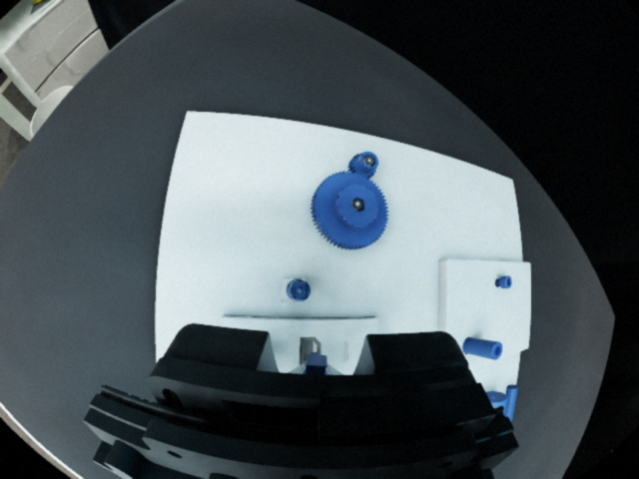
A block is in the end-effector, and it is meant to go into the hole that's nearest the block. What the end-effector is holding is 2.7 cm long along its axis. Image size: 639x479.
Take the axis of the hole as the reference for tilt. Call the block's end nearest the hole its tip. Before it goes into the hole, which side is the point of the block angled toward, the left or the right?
It's angled toward the right.
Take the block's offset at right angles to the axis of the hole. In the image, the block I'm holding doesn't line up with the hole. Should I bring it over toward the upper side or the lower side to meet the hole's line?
upper
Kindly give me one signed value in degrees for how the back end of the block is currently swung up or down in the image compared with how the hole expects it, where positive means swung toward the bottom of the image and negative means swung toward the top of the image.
+7°
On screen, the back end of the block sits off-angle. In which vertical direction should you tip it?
Up
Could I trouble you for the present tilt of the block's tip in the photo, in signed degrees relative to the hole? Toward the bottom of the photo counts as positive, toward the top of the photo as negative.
-7°
